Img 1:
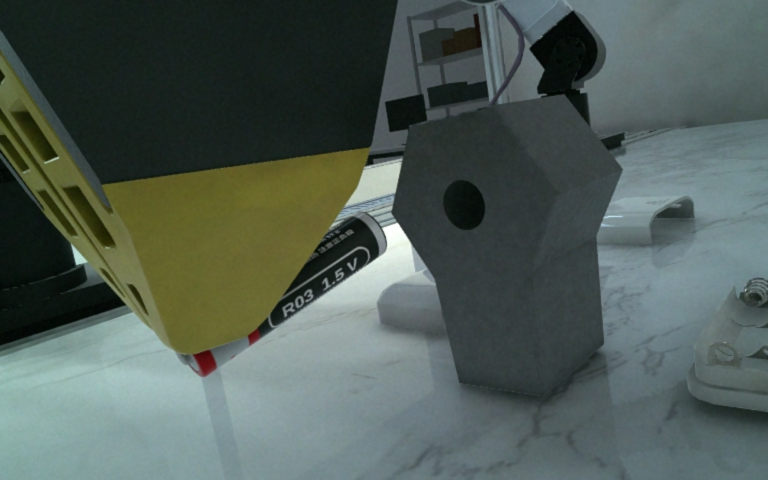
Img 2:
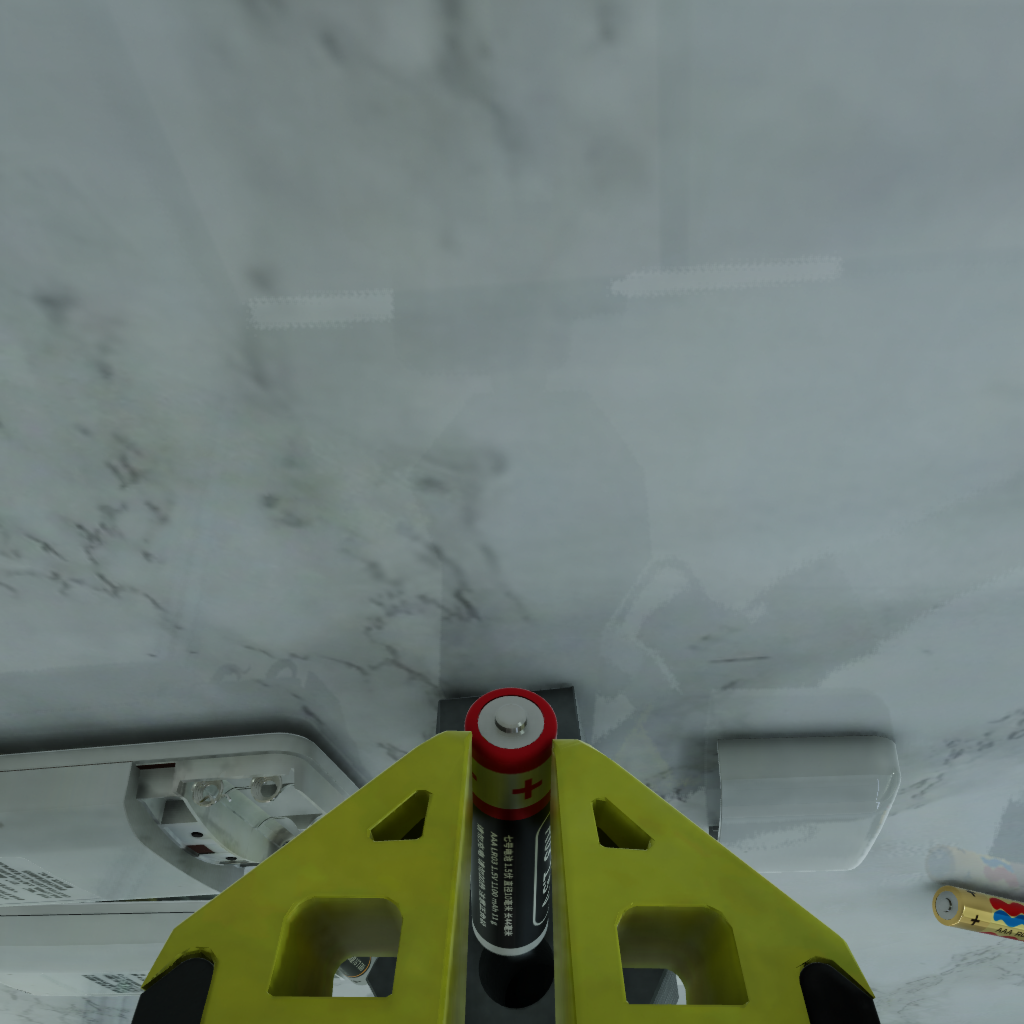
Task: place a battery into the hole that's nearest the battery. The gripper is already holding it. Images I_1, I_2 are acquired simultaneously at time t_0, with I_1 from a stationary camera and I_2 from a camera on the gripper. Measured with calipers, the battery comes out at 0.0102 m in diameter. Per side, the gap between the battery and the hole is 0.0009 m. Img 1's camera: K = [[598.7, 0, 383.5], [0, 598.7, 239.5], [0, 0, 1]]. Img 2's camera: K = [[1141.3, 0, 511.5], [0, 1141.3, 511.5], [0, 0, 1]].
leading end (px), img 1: (371, 231)
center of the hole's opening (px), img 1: (463, 205)
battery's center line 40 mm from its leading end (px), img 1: (204, 341)
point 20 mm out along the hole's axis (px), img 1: (408, 224)
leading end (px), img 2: (510, 923)
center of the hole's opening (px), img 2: (516, 966)
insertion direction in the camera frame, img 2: [0.15, 0.55, 0.83]
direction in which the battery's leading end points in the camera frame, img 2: [0.00, 0.75, 0.66]
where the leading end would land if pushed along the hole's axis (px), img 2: (536, 967)
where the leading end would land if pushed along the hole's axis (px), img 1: (452, 204)
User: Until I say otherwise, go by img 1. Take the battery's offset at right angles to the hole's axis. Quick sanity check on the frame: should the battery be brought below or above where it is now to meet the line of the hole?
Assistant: Below
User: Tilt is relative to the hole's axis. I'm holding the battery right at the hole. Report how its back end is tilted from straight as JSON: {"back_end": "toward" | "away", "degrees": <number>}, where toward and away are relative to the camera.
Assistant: {"back_end": "away", "degrees": 12}
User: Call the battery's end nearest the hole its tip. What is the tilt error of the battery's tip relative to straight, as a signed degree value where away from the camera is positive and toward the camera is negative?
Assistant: -12°
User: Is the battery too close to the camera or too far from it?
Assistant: Too far
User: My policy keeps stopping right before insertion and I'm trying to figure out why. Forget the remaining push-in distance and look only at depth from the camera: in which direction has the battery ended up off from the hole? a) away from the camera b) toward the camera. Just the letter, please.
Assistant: a
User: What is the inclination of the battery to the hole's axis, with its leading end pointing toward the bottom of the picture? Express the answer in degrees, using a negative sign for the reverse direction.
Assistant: -13
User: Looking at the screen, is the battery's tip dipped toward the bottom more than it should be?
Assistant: No
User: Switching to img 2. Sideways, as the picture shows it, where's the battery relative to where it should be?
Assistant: Too far right
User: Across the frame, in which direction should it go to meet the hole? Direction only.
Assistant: left
